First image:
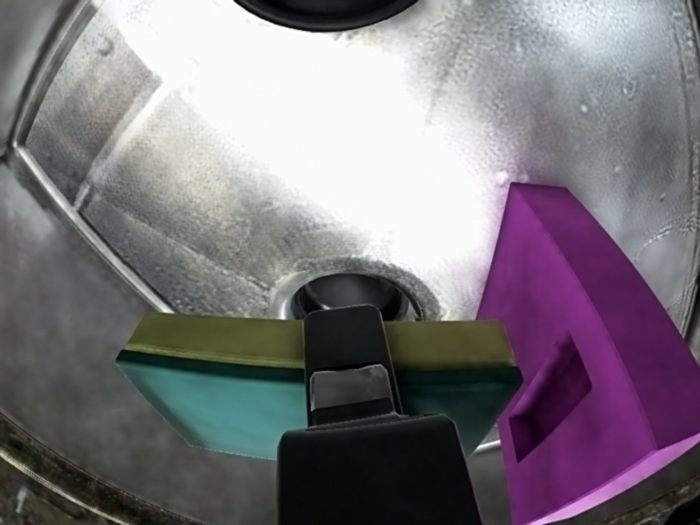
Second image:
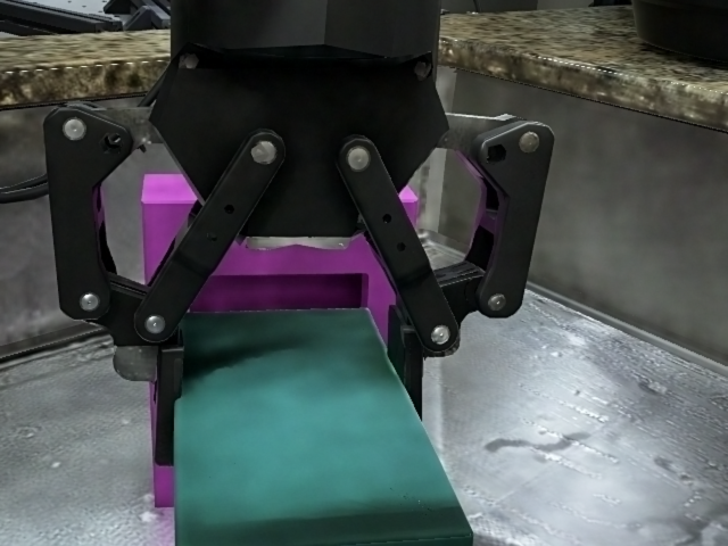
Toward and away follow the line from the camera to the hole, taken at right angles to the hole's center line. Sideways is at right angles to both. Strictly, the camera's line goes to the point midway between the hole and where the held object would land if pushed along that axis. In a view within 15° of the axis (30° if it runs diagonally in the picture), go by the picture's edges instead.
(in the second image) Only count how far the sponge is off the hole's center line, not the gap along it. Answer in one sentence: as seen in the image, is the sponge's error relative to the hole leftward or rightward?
Its error is leftward.
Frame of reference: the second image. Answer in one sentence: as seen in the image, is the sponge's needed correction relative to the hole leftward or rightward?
Its needed correction is rightward.
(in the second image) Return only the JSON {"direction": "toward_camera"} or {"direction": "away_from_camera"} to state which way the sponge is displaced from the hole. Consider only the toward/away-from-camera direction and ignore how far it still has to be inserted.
{"direction": "away_from_camera"}
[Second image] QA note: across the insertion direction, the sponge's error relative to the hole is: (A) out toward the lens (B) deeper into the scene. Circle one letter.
B
